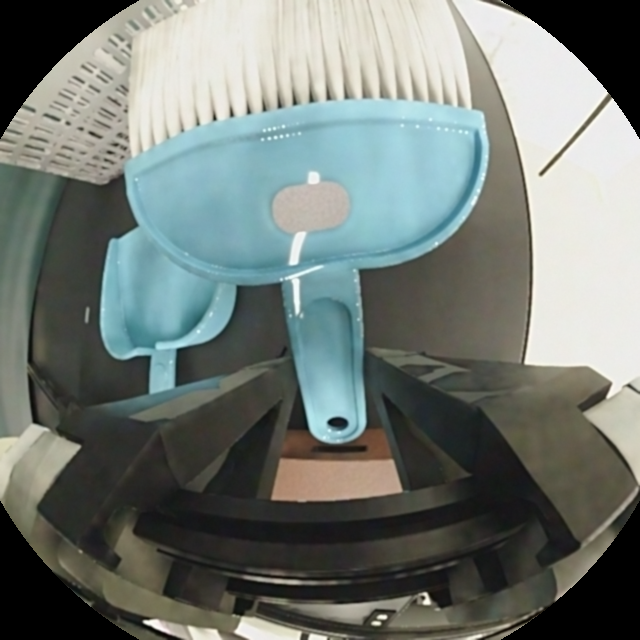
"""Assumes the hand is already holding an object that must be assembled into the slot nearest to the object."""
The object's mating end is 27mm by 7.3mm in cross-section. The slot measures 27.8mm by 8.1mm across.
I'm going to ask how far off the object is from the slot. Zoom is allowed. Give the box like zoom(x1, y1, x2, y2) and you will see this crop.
zoom(200, 280, 440, 520)
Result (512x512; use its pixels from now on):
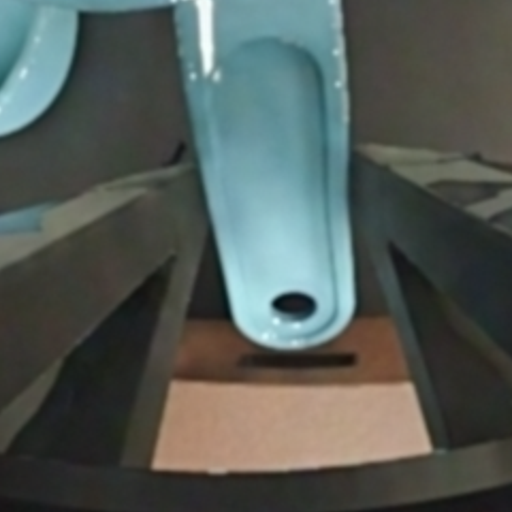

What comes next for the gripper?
Swing the object's back end 28.8 degrees away from the camera, pivoting on its leading end. Turn it 8.5 degrees clockwise, as seen from its back end. Shift the object 1.7 mm away from the camera. Then push it straight in.
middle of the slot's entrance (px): (297, 361)
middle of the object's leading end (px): (295, 338)
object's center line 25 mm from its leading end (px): (288, 267)
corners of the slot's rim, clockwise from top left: (245, 353), (354, 352), (353, 367), (238, 367)
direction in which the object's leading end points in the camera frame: [0.10, 0.90, 0.43]
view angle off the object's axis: 37.5 degrees
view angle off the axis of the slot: 63.9 degrees
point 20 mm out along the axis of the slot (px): (292, 286)
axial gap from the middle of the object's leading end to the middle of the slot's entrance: 7.0 mm
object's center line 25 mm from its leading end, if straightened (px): (288, 240)
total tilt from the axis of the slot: 28.9 degrees
